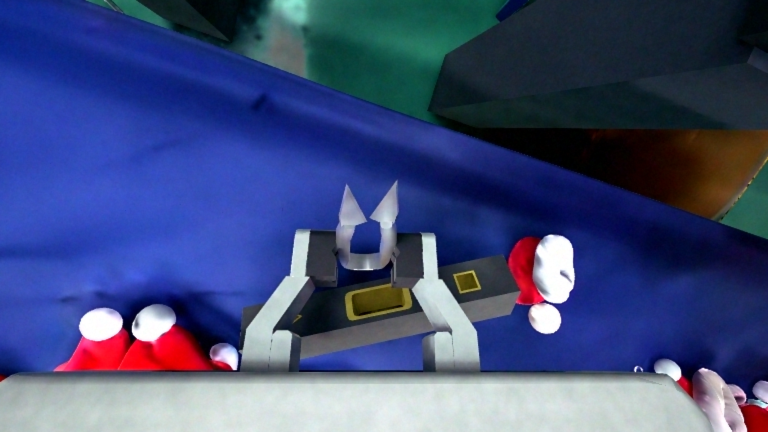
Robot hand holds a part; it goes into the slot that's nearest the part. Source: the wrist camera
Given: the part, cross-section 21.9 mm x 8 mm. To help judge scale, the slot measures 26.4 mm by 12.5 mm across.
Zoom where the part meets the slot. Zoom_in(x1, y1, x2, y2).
zoom_in(240, 120, 490, 370)
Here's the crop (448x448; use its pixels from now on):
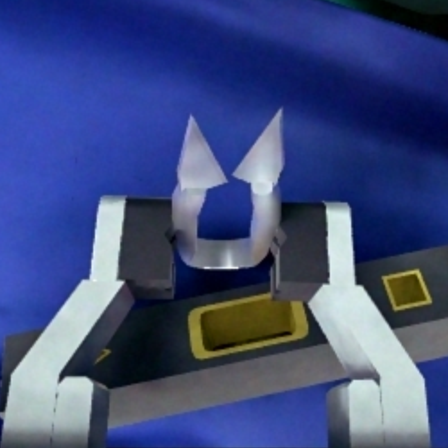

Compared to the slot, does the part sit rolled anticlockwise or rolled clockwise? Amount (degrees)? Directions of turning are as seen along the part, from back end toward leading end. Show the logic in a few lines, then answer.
Across its leading end, its midline runs from [203, 255] to [240, 254]
Matched to the slot, that would run from [203, 258] to [240, 251]
So it's rolled about 9° clockwise
Final answer: 9° clockwise

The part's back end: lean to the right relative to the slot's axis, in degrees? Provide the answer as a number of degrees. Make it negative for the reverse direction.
4

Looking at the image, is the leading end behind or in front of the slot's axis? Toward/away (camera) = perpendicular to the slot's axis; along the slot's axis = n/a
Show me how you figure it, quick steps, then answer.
Leading end at [221, 254], slot at [247, 322]
Gap along the axis ≈ 15.9 mm
Pushed straight in, it lands at [229, 283]
Its miss has a component of 42.6 px away from the viewer
Scale that way ≈ 3.11 px/mm
Offset = 42.6 / 3.11 = 13.7 mm
Final answer: behind

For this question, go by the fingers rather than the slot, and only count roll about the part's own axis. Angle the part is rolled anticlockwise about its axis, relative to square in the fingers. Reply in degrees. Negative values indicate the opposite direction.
2

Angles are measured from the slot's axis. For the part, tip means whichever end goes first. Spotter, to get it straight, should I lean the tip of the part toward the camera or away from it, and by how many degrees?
Toward the camera, 23°
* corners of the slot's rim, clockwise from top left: [198, 312], [288, 293], [298, 333], [203, 353]
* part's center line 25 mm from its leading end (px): [223, 236]
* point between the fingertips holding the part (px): [225, 202]
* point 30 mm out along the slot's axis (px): [234, 267]
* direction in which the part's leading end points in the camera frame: [-0.08, 0.31, 0.95]
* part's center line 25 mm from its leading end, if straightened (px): [208, 200]
